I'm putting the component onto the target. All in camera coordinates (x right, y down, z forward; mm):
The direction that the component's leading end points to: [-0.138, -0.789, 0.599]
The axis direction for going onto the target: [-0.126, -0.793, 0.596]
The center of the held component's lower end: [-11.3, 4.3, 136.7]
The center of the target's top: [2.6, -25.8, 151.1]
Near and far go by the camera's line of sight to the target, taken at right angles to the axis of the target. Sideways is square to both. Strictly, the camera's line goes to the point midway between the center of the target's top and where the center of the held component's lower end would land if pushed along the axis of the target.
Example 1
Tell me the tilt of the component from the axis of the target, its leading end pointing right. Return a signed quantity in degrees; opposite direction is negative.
-0.7
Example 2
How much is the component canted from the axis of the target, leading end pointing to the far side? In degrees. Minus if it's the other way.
0.2
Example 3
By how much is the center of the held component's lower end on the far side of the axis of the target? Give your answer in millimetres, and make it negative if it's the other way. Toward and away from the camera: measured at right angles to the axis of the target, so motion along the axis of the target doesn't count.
5.3
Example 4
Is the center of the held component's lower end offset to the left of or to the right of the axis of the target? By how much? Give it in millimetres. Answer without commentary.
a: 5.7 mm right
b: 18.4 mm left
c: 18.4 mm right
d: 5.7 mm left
b
